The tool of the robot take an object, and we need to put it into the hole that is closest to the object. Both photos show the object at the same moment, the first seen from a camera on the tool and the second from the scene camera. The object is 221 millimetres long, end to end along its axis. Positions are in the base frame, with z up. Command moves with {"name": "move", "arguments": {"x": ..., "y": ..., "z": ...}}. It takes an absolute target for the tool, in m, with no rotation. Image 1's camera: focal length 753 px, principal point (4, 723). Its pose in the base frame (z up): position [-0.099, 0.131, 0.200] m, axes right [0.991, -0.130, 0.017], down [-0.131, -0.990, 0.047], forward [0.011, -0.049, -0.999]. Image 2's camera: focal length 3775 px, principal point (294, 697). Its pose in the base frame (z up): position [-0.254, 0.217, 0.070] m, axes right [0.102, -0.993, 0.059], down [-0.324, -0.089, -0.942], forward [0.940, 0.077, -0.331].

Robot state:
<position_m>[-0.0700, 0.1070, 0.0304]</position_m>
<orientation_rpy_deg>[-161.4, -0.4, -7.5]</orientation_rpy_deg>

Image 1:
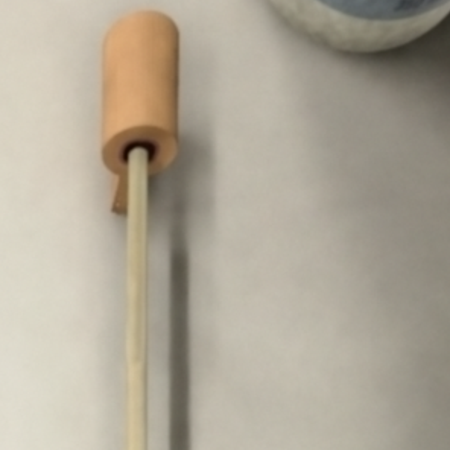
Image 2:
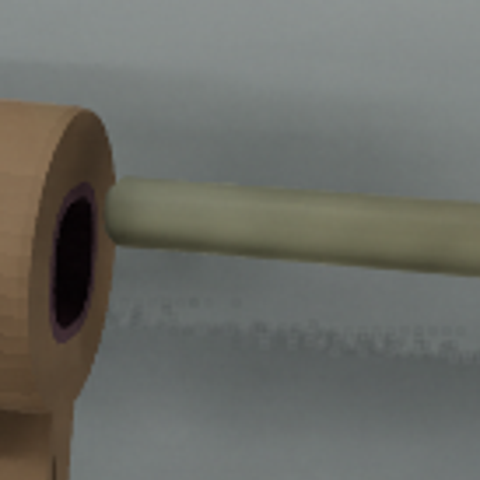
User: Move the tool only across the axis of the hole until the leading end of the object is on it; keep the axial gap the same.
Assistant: {"name": "move", "arguments": {"x": -0.0692, "y": 0.1069, "z": 0.0271}}
